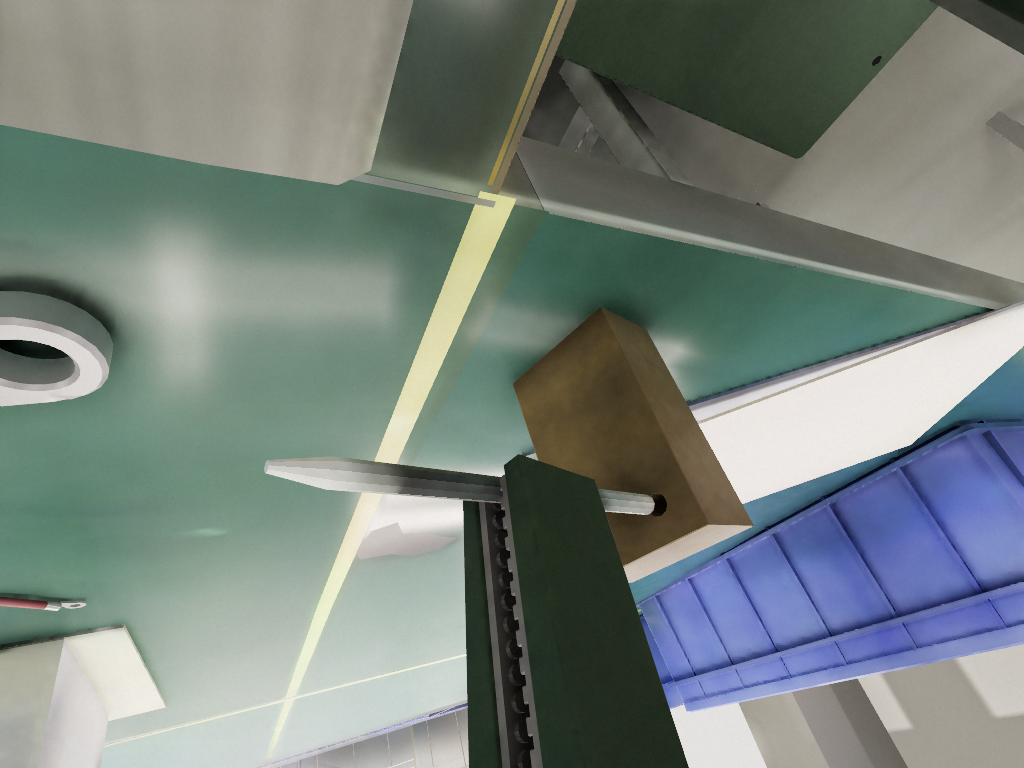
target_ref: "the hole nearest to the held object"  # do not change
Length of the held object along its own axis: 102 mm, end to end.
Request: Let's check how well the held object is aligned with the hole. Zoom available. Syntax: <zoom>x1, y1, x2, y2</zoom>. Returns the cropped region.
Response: <zoom>590, 460, 690, 560</zoom>
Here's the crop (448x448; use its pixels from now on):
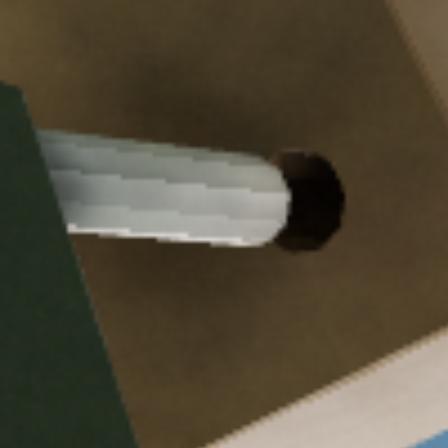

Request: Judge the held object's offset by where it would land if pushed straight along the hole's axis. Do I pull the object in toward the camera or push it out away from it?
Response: Pull it in toward the camera, 2 mm.

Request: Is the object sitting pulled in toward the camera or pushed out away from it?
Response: Pushed out away from the camera, 2 mm.

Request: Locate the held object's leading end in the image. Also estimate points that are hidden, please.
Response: (260, 201)

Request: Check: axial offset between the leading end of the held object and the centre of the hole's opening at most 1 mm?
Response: yes

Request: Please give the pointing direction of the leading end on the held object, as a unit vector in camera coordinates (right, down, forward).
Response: [0.74, 0.21, 0.64]

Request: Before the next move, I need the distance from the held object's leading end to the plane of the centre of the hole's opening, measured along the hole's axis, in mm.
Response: 1

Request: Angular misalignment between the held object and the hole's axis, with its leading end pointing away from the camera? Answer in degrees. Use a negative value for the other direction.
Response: -2

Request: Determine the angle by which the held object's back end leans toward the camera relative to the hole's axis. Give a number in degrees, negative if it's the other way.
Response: -2

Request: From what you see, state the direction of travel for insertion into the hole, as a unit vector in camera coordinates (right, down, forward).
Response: [0.72, 0.20, 0.67]

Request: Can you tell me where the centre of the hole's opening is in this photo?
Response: (297, 200)

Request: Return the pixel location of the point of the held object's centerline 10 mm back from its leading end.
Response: (165, 191)
